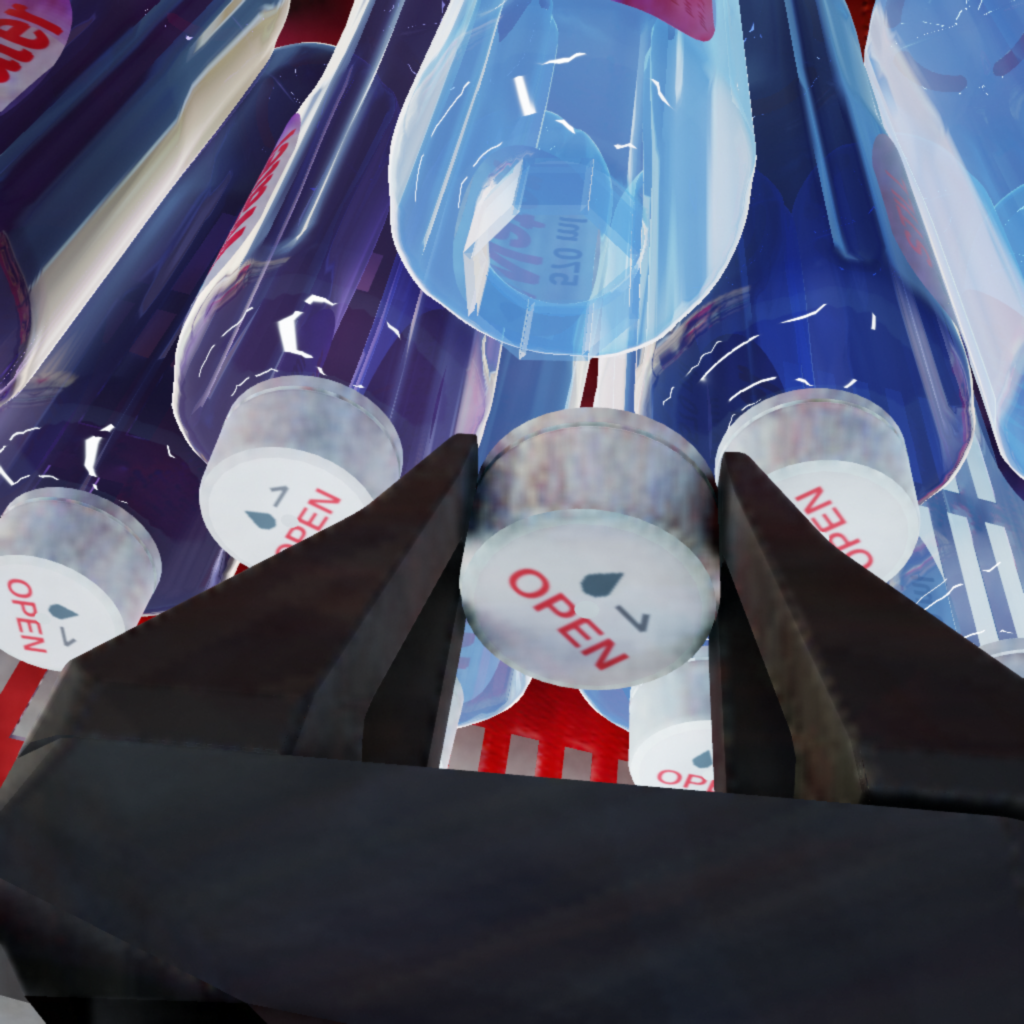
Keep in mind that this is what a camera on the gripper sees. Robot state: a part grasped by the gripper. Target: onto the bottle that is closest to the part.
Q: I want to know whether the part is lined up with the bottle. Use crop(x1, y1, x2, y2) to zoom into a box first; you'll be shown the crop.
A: crop(250, 20, 850, 620)
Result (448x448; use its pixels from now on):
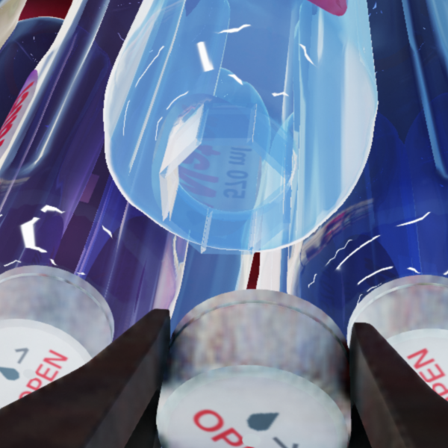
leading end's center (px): (258, 361)
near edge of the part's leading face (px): (268, 287)
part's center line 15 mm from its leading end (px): (253, 420)
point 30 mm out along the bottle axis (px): (211, 288)
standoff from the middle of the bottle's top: 29.4 mm
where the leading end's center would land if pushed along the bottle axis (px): (265, 269)
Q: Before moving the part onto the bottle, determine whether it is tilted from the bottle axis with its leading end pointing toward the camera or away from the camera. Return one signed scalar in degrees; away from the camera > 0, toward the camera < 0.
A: -1
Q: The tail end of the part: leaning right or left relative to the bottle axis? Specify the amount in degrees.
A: 0°
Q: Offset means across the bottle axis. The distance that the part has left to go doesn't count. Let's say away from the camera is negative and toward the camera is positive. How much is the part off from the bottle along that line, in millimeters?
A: -14.9 mm
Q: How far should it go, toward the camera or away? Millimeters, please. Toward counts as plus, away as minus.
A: +14.9 mm
